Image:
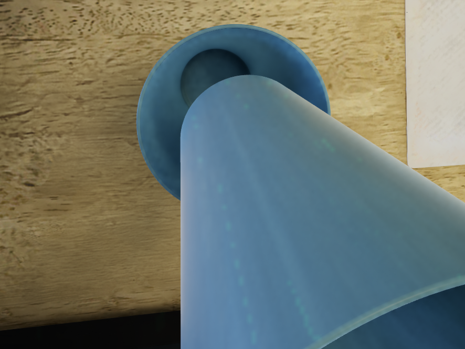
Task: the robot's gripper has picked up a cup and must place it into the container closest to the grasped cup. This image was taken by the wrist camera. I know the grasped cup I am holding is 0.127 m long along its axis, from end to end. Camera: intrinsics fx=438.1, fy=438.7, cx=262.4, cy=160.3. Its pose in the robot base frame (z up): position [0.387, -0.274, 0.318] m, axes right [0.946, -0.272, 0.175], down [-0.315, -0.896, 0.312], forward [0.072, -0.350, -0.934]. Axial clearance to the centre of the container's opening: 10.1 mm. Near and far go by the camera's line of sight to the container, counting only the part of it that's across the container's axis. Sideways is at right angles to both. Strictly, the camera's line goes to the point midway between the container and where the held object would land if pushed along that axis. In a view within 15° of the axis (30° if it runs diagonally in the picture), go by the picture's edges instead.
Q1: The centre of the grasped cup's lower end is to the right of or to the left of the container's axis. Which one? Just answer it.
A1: Right

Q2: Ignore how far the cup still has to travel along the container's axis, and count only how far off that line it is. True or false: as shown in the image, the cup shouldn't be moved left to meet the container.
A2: False

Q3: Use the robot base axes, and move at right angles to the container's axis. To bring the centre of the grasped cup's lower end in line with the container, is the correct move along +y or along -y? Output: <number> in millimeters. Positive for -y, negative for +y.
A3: -0.2

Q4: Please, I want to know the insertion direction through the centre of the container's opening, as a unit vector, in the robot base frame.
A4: [0.00, 0.00, -1.00]

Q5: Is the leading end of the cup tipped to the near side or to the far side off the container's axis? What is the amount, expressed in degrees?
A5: 16 degrees to the near side

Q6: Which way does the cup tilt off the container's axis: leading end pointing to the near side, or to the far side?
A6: Near side

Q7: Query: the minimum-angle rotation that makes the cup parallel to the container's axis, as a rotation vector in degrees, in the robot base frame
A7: [-15, -3, 0]

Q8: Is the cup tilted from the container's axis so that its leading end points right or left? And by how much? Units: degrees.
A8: 1 degree left

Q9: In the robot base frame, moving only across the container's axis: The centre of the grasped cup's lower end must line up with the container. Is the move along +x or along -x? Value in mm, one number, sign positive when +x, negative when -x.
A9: -0.8

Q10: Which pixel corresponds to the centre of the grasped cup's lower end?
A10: (242, 131)

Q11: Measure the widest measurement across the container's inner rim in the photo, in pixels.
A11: 188

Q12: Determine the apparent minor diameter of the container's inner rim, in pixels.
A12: 182

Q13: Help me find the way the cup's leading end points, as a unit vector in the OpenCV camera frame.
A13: [-0.29, -0.52, 0.80]

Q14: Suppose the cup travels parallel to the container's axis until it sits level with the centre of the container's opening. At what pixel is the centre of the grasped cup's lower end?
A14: (239, 126)

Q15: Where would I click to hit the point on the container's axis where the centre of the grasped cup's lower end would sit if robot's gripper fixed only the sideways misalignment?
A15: (240, 132)
